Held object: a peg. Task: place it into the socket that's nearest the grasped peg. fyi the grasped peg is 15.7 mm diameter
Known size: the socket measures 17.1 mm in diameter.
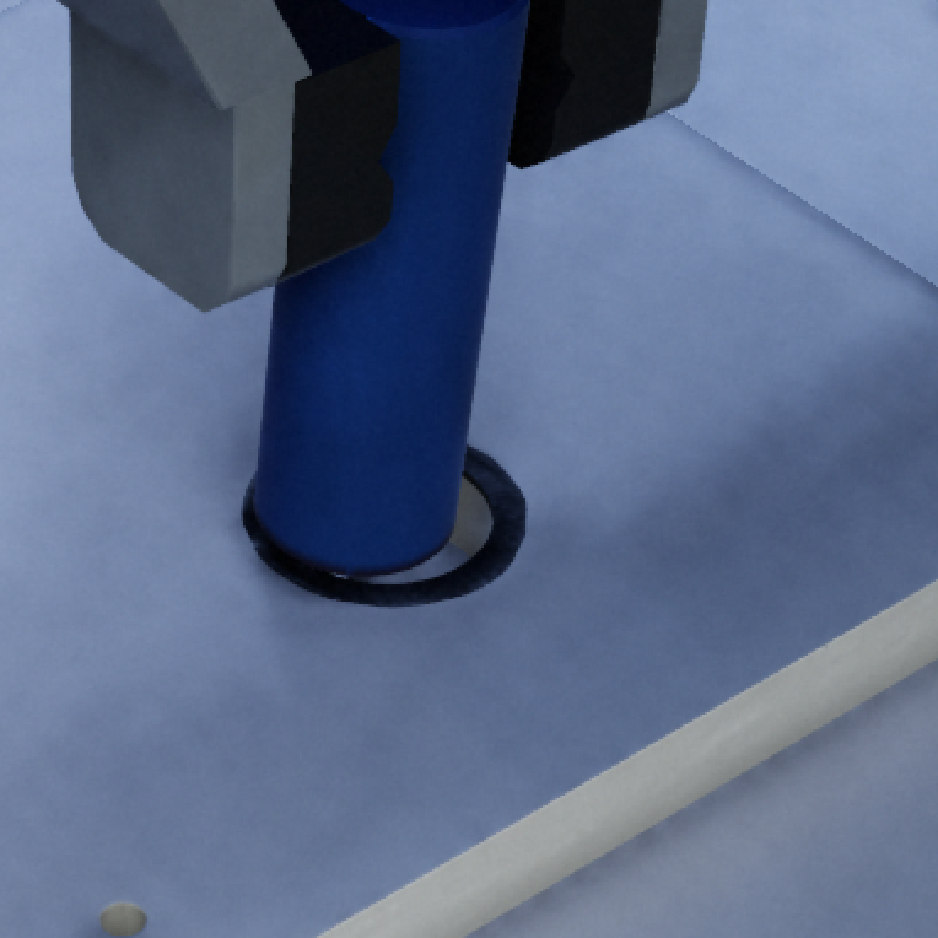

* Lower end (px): (354, 513)
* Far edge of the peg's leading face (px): (356, 448)
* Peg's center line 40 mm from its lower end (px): (406, 79)
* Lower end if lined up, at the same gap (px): (385, 478)
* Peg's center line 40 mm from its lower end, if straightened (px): (366, 68)
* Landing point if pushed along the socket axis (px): (353, 549)
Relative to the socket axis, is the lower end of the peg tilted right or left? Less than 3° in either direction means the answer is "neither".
Left
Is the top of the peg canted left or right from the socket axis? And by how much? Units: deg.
Right, 4°
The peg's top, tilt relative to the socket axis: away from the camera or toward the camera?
Toward
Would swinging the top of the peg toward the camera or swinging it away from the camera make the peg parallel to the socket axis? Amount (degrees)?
Away, 2°
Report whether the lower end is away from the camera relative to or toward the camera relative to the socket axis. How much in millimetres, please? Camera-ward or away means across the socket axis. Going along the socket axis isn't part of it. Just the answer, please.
Toward, 4 mm
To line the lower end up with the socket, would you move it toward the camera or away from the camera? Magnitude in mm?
Away, 4 mm
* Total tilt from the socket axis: 4°
